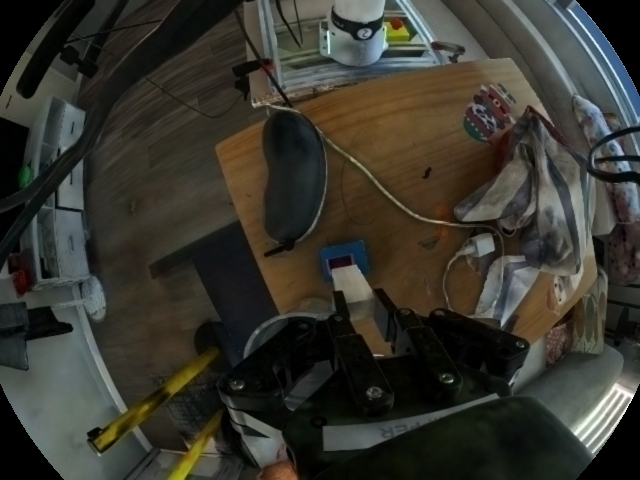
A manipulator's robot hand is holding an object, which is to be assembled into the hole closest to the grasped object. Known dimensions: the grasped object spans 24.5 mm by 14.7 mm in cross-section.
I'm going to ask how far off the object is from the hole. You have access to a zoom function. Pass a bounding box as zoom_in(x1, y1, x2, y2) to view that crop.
zoom_in(310, 240, 410, 340)
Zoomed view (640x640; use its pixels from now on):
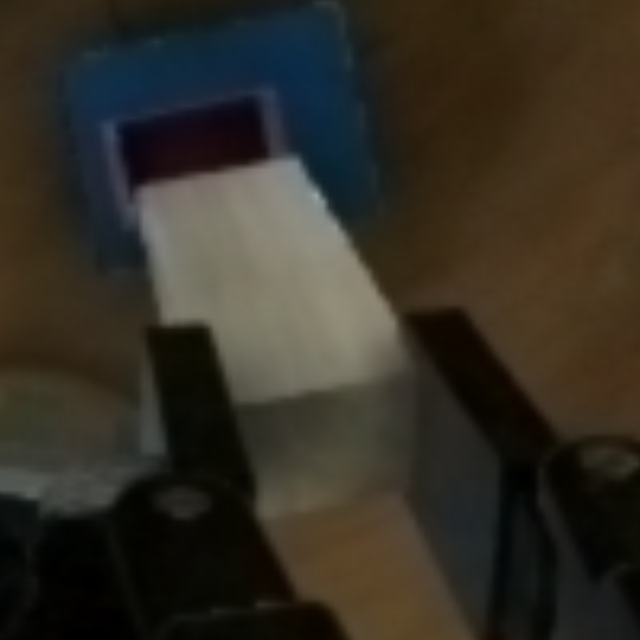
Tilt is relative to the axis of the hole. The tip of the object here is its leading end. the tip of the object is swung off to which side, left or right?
left
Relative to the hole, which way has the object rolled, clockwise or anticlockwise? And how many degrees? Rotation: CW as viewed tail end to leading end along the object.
Clockwise, 3 degrees
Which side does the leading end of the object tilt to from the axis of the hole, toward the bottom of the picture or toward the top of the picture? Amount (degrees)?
Up, 13 degrees
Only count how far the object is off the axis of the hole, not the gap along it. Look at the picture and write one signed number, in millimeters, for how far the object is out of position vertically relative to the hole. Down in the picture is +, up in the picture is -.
+7.2 mm
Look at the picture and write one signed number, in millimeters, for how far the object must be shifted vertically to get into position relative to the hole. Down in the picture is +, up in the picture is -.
-7.2 mm
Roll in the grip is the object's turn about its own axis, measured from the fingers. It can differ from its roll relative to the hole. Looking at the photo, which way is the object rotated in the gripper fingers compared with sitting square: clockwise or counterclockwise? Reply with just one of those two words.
counterclockwise
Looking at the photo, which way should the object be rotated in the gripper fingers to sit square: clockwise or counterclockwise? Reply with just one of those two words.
clockwise
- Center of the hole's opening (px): (198, 158)
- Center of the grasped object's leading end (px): (223, 215)
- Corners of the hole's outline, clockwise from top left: (109, 126), (266, 92), (286, 189), (130, 223)
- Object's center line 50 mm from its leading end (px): (280, 354)
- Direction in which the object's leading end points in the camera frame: [-0.04, -0.20, 0.98]
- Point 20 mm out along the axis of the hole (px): (202, 168)
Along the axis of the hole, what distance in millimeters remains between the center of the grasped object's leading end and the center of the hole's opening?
Can't tell exactly when looking along the axis: probably 0 to 23 mm. A side view would settle it.
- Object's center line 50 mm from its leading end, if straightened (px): (243, 264)
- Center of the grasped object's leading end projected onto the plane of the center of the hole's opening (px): (218, 202)
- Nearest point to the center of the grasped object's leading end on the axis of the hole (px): (202, 168)
